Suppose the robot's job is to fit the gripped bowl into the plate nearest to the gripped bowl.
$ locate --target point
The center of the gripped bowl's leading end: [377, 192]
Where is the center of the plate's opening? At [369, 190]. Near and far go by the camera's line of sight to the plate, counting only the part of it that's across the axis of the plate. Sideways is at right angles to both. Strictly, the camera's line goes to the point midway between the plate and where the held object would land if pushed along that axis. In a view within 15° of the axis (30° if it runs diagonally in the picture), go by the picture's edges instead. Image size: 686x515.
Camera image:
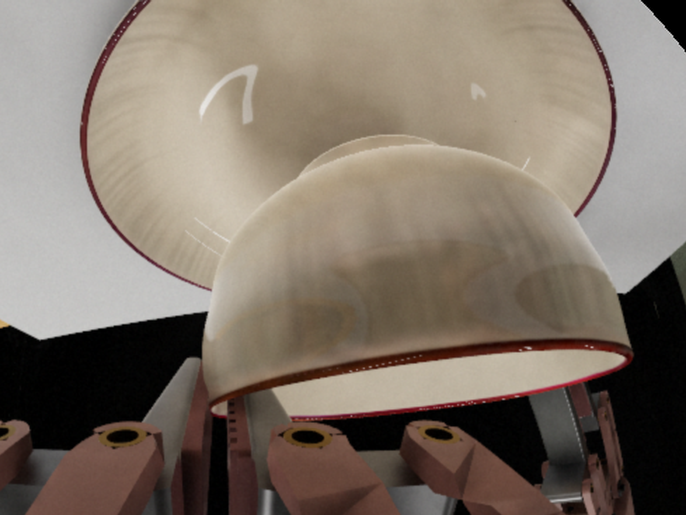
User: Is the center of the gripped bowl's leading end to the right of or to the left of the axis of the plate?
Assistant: Right

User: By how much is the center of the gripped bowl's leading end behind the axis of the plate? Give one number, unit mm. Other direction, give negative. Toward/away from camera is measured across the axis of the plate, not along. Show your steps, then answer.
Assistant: Leading end at [377, 192], plate at [369, 190]
Gap along the axis ≈ 5.3 mm
Pushed straight in, it lands at [374, 181]
Its miss has a component of 8.3 px toward the viewer
Scale that way ≈ 1.96 px/mm
Offset = 8.3 / 1.96 = 4.2 mm
So: -4.2

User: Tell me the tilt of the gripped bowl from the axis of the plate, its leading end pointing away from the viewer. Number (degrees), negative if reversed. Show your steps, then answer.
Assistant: Leading end at [377, 192]
50 mm back along its center line: [412, 343]
If it were straight, that would be at [409, 338]
The difference has a component of 5.9 px away from the viewer
At about 1.21 px/mm, that's 5.9 / 1.21 = 4.9 mm
Its back end leans asin(4.9 / 50) = 6° that way, so its leading end points toward the viewer
So: -6
